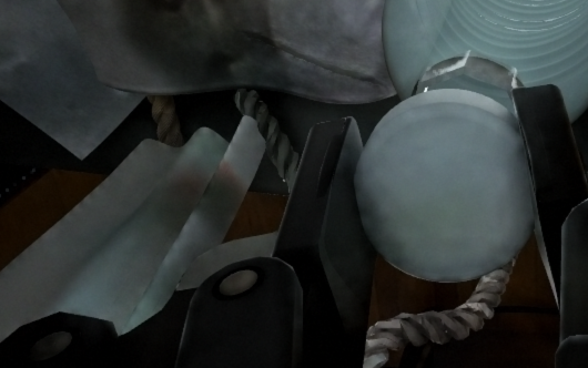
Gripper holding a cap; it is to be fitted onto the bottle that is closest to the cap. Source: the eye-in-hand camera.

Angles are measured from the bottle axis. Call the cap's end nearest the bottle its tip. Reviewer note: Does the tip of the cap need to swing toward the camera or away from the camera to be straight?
The tip needs to swing 14° toward the camera.
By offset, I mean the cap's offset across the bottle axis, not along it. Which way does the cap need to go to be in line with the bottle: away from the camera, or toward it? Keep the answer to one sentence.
It needs to go away from the camera.
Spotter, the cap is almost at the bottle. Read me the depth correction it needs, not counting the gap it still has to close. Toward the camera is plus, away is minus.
-1.6 mm
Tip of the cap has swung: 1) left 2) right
1
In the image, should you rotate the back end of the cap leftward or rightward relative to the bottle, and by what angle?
Leftward, 3°
